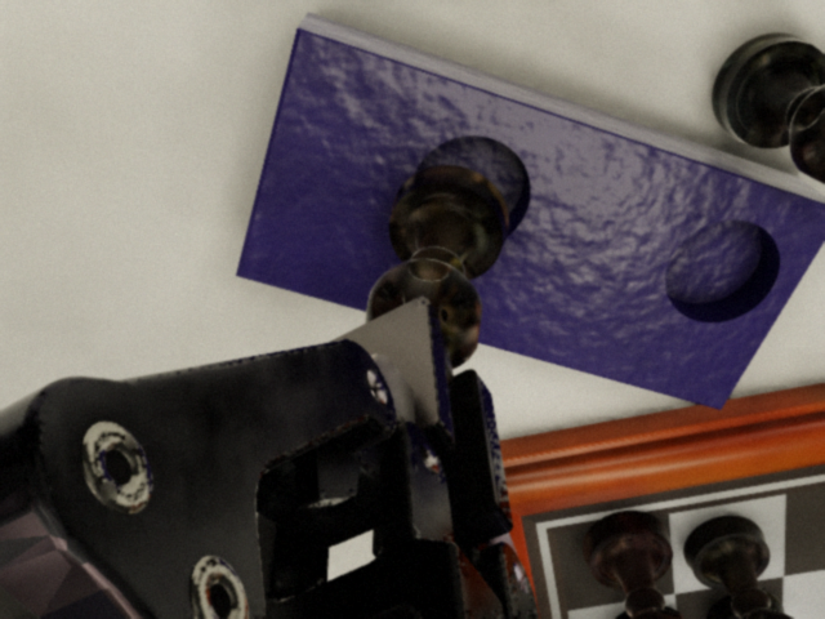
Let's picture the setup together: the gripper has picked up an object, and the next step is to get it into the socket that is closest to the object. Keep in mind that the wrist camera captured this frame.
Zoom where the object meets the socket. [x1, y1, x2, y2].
[250, 50, 560, 360]
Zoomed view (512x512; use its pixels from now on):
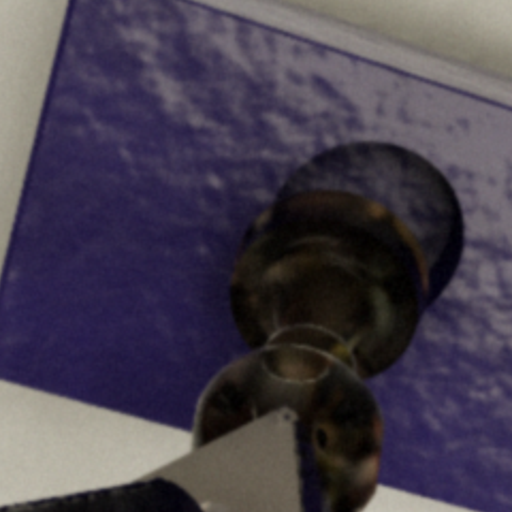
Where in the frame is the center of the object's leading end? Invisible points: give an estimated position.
x=332, y=275
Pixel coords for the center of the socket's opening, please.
x=364, y=239
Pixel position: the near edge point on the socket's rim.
x=344, y=144
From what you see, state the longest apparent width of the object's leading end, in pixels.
194 px
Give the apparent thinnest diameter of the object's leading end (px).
170 px
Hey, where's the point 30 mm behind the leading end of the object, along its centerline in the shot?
x=300, y=379
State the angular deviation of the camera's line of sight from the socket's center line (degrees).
20.4°
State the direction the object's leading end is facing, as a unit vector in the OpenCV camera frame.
[0.18, -0.57, 0.80]
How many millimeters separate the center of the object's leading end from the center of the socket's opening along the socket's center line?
4.4 mm
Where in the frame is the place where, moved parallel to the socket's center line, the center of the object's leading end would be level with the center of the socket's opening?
x=330, y=265
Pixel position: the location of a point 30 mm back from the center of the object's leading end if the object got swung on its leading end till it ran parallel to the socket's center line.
x=346, y=357
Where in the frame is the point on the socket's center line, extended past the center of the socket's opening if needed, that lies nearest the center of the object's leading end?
x=367, y=249
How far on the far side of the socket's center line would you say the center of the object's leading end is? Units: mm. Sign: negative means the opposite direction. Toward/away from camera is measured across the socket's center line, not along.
+3.0
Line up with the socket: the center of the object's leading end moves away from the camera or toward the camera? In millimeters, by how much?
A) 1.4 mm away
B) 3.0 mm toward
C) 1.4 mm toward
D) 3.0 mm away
B
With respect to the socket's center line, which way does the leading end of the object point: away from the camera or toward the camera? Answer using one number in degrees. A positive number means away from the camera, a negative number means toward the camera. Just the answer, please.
-4.4
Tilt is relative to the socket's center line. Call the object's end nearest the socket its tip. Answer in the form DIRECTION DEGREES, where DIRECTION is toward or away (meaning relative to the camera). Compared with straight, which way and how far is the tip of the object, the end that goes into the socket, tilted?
toward 4.4
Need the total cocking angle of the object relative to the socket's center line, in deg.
13.9°
